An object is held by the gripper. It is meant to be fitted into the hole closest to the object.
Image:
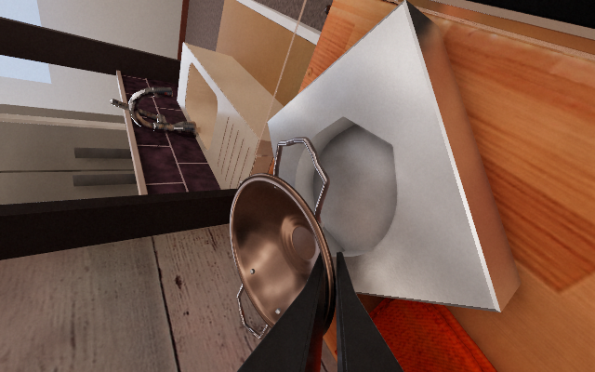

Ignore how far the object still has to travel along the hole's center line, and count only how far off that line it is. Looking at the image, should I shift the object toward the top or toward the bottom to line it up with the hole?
Shift it toward the top of the image.

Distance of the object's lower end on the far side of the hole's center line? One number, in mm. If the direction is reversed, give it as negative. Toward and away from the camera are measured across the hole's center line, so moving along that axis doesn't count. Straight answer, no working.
+23.7

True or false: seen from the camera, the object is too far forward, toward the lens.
False

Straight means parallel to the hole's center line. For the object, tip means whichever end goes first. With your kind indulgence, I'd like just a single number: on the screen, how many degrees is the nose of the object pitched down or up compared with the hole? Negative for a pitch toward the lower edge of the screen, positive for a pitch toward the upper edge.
+5°

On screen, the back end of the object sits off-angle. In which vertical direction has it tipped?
Down

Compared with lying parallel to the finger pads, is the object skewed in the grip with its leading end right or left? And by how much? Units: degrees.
39° right
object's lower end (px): x=304, y=242
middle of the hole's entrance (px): x=335, y=191
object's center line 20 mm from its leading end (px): x=280, y=252
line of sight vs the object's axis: 53°
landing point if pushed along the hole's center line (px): x=320, y=238
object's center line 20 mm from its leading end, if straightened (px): x=280, y=249
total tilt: 5°
